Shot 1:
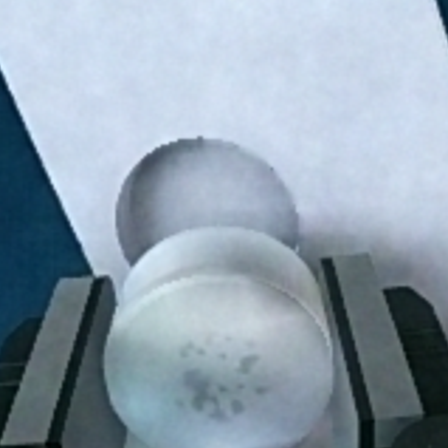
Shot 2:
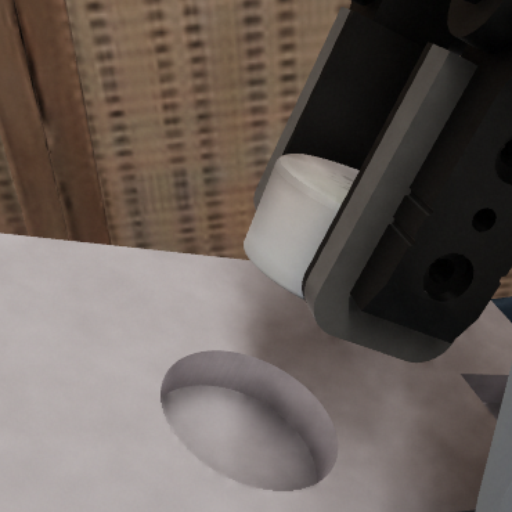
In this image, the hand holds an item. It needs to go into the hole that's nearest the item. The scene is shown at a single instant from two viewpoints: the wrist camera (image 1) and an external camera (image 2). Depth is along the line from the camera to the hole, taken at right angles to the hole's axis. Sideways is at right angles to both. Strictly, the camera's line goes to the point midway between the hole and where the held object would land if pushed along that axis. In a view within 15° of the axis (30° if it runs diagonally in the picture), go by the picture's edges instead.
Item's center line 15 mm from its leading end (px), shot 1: (218,379)
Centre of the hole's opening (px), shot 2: (251,414)
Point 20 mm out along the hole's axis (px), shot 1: (178,279)
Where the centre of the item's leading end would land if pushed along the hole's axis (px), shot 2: (268,390)
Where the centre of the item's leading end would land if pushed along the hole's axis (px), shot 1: (249,251)
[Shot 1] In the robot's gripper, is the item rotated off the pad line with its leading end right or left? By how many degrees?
0°
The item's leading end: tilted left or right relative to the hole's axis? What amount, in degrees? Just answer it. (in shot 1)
Left, 9°
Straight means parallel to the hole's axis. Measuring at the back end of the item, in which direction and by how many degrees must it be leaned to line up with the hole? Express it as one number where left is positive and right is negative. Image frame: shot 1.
+9°
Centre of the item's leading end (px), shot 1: (221,322)
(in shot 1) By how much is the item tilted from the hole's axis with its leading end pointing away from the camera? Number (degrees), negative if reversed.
4
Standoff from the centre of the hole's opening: 25.7 mm
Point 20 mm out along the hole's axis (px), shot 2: (299,325)
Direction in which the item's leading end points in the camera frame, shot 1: [0.01, -0.48, 0.88]
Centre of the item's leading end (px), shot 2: (330,277)
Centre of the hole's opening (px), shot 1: (205,228)
